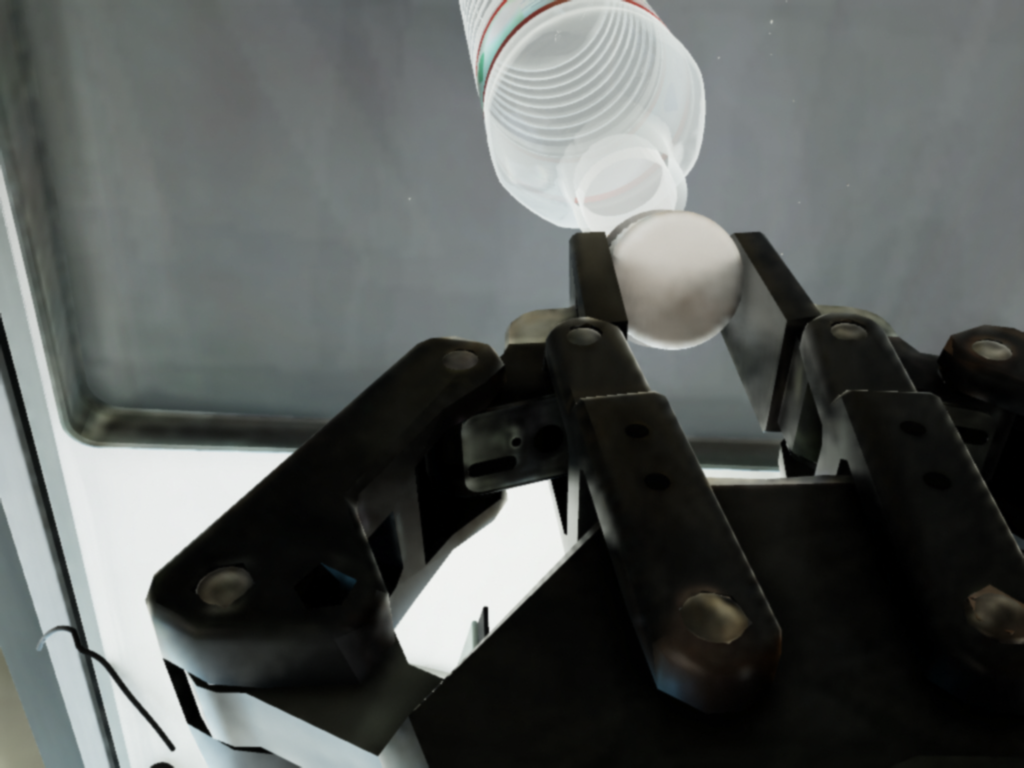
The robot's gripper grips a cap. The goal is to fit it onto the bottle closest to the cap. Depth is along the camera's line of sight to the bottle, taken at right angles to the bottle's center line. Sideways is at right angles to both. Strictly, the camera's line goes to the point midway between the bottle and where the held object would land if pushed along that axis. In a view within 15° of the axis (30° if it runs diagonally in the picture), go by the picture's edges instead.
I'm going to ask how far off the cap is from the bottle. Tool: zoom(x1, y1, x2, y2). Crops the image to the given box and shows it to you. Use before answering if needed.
zoom(560, 100, 860, 400)
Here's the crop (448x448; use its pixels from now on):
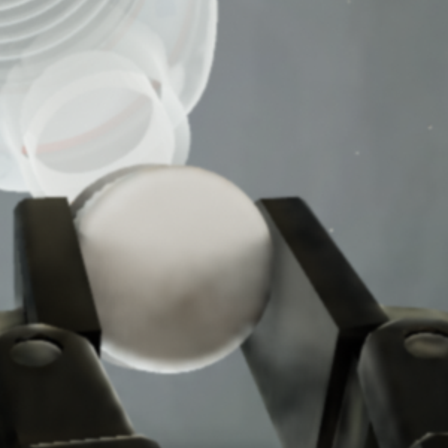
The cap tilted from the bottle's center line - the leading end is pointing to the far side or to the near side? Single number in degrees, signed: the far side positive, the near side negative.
+30
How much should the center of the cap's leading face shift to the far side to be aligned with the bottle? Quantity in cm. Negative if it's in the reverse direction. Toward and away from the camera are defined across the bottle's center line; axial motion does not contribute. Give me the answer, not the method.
+0.05
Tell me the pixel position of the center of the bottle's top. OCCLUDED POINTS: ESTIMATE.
(104, 153)
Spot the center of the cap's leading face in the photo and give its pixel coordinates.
(148, 267)
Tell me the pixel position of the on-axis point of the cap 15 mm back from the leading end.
(171, 270)
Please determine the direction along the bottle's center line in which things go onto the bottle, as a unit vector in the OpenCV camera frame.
[-0.09, -0.63, 0.77]
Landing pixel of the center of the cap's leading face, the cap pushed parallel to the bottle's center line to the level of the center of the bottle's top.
(99, 152)
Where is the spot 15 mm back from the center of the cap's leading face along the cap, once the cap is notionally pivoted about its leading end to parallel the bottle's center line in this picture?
(175, 331)
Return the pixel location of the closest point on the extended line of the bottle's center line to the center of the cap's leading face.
(153, 269)
